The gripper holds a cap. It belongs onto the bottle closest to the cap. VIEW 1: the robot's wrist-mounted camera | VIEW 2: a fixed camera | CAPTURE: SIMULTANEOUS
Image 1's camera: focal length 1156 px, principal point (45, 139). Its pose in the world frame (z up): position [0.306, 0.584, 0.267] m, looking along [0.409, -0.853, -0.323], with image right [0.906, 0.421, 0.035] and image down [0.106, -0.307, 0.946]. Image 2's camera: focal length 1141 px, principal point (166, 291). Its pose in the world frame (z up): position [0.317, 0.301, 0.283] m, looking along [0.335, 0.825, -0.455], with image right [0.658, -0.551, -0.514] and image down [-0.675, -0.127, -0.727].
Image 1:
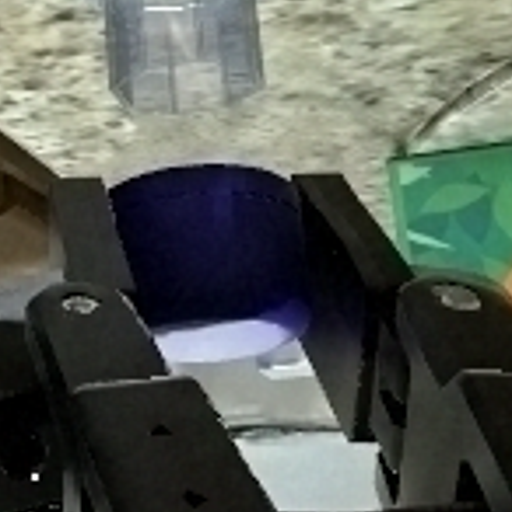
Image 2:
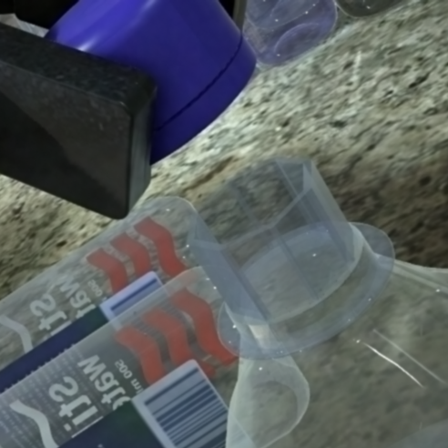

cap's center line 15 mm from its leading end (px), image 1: (204, 302)
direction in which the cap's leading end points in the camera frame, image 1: [-0.03, -0.91, 0.42]
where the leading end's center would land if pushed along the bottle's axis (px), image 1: (186, 84)
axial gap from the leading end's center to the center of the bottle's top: 19 mm
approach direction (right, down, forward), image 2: [0.51, 0.73, 0.45]
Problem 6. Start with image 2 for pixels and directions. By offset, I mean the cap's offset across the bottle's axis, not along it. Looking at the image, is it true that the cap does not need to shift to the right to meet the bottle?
No
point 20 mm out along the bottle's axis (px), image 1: (197, 215)
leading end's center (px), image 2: (178, 112)
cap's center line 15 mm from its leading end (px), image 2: (118, 35)
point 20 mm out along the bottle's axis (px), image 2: (184, 100)
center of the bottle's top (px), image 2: (248, 201)
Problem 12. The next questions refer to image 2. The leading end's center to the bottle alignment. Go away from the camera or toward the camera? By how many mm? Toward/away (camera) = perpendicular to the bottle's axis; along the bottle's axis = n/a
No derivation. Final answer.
toward, 1 mm
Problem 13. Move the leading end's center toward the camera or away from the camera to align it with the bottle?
toward
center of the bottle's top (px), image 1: (187, 88)
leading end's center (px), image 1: (195, 203)
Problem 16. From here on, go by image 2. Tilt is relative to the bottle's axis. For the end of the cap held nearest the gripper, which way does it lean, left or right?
left
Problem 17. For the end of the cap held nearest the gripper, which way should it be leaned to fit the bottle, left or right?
right
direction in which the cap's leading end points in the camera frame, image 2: [0.60, 0.70, 0.39]
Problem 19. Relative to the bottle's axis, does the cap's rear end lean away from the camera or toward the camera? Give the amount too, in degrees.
away, 3 degrees
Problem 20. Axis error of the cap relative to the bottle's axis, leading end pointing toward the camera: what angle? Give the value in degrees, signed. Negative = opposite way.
3
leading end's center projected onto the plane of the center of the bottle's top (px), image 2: (238, 205)
